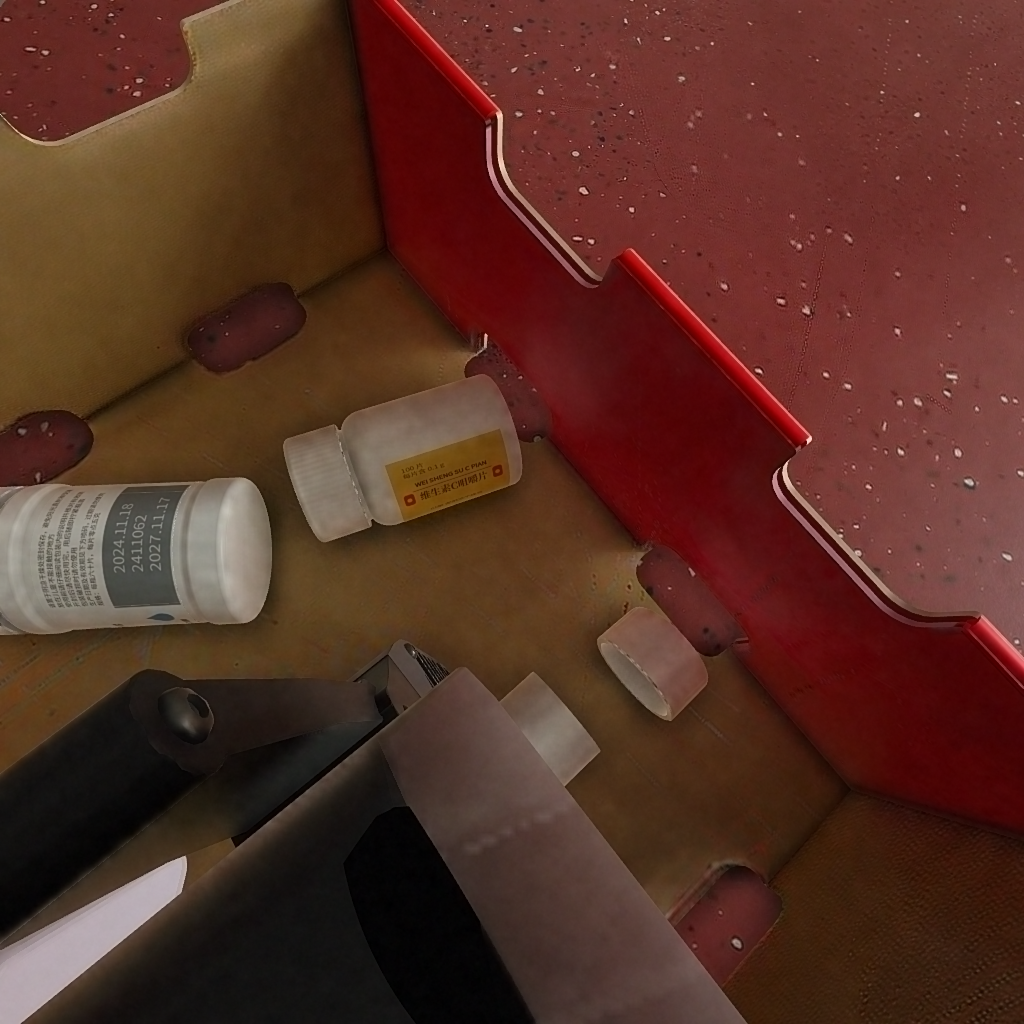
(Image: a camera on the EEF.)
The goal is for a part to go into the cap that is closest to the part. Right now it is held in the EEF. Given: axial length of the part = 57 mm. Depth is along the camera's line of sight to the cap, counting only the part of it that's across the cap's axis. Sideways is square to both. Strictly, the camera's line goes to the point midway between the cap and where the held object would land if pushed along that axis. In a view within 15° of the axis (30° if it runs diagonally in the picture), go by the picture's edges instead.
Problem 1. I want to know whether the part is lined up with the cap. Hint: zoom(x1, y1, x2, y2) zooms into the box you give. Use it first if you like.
zoom(430, 490, 710, 770)
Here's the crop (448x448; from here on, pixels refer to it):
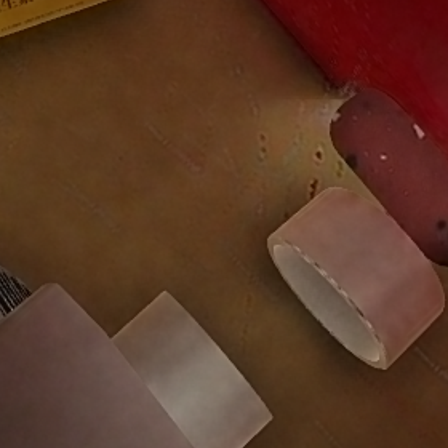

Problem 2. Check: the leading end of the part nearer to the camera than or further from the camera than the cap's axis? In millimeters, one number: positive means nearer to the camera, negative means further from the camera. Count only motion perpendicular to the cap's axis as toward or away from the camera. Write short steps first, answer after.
Leading end at (217, 352), cap at (324, 302)
Gap along the axis ≈ 22.4 mm
Pushed straight in, it lands at (314, 264)
Its miss has a component of 18.5 px nearer to the camera
Scale that way ≈ 1.31 px/mm
Offset = 18.5 / 1.31 = 14.1 mm
So: 14.1

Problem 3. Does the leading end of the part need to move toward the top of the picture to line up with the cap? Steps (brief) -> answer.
Leading end at (217, 352), cap at (324, 302)
Gap along the axis ≈ 22.4 mm
Pushed straight in, it lands at (314, 264)
Its miss has a component of 34.4 px toward the top of the picture
Scale that way ≈ 5.99 px/mm
Offset = 34.4 / 5.99 = 5.7 mm
So: no

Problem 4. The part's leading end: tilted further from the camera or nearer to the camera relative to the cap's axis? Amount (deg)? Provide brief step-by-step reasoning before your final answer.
If it were straight, the part would be seen about 84° from end-on
It's seen about 87° from end-on
Its back end leans 87 - 84 = 3° further from the camera, so its leading end points nearer to the camera
So: 3° nearer
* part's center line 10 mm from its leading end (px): (171, 395)
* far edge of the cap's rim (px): (312, 311)
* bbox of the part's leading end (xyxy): [164, 290, 272, 418]
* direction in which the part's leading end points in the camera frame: [0.76, -0.62, 0.20]
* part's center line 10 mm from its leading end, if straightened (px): (170, 394)
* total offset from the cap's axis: 15.2 mm
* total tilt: 3°
